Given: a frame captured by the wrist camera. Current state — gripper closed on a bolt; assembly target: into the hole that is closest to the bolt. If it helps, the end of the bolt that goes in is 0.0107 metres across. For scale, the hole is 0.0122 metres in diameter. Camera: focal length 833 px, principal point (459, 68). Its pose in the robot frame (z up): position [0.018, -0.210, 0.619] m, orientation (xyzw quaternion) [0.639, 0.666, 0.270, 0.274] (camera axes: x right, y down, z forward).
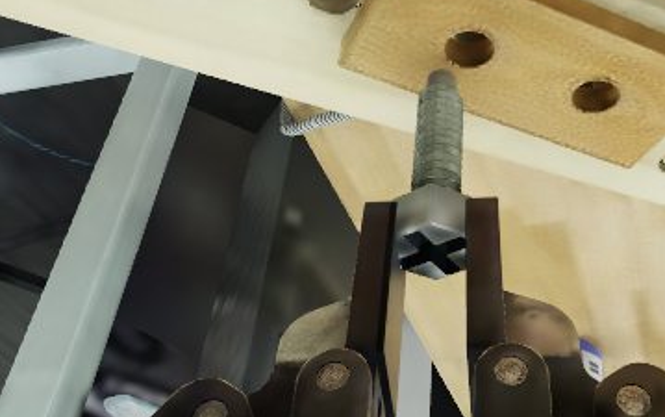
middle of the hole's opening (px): (469, 50)
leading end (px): (441, 79)
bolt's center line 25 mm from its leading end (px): (437, 155)
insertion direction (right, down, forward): [0.02, -0.71, 0.70]
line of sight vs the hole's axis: 44°
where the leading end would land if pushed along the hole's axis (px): (442, 66)

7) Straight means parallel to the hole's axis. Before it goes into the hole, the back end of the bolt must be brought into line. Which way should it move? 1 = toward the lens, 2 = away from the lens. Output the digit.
2

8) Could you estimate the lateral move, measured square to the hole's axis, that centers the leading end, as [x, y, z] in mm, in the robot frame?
[-5.8, 6.5, 0.0]

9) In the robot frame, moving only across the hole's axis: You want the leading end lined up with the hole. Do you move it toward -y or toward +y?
+y

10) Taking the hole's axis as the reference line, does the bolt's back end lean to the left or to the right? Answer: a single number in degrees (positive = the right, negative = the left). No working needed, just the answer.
0

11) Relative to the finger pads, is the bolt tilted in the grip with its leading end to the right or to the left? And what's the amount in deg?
right, 1°

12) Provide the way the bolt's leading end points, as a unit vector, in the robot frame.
[0.05, 0.00, -1.00]

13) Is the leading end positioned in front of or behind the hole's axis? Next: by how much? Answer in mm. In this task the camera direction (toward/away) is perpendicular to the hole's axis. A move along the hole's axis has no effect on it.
behind, 5.8 mm
